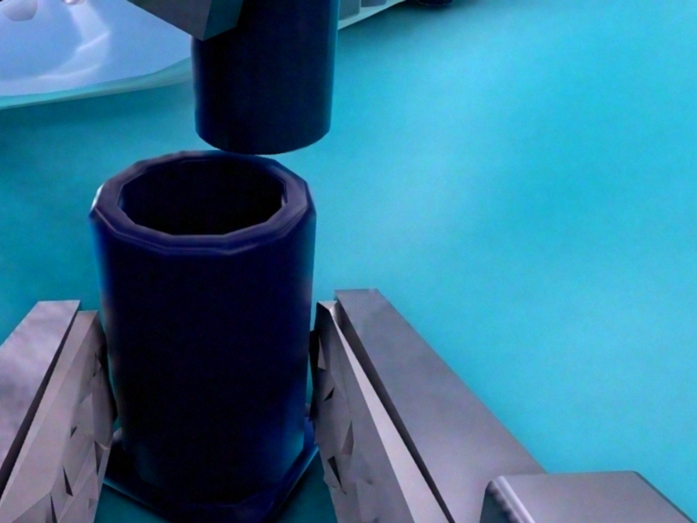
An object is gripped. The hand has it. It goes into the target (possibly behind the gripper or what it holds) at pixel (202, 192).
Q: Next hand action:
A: Move the object 5.4 mm left and 10.2 mm towards the camera. Then slide it straight in.
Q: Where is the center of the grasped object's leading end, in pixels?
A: (262, 130)
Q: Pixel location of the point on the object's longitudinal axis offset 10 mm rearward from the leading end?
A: (263, 11)
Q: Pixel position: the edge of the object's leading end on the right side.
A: (330, 127)
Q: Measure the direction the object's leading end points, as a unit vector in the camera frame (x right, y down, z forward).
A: [0.04, 0.76, 0.65]
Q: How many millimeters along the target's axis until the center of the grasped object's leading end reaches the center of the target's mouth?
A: 1.1 mm
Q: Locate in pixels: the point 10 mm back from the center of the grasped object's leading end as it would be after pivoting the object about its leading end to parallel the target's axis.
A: (264, 11)
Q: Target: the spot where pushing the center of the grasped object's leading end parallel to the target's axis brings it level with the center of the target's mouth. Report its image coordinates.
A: (262, 141)
